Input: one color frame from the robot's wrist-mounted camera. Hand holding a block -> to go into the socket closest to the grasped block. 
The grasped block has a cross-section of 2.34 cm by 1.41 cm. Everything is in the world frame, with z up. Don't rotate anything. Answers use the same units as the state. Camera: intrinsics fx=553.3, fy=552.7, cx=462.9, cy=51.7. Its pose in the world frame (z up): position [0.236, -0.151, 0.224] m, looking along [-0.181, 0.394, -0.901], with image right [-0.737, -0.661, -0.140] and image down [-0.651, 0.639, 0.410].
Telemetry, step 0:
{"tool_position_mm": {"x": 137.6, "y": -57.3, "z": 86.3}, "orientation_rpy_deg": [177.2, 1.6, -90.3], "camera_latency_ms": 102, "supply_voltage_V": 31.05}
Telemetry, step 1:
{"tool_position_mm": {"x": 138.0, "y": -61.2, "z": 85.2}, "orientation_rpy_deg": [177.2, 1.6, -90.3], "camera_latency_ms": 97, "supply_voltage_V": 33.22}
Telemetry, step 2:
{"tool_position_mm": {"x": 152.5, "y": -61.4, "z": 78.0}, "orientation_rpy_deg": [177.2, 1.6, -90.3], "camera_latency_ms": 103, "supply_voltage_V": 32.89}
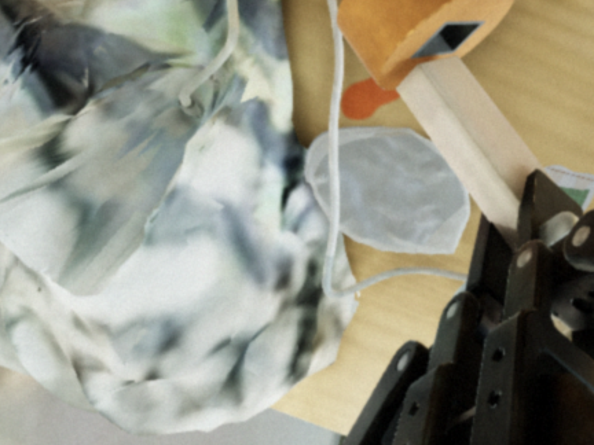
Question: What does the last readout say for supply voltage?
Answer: 32.89 V

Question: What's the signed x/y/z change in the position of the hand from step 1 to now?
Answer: {"x": 14.5, "y": -0.2, "z": -7.2}
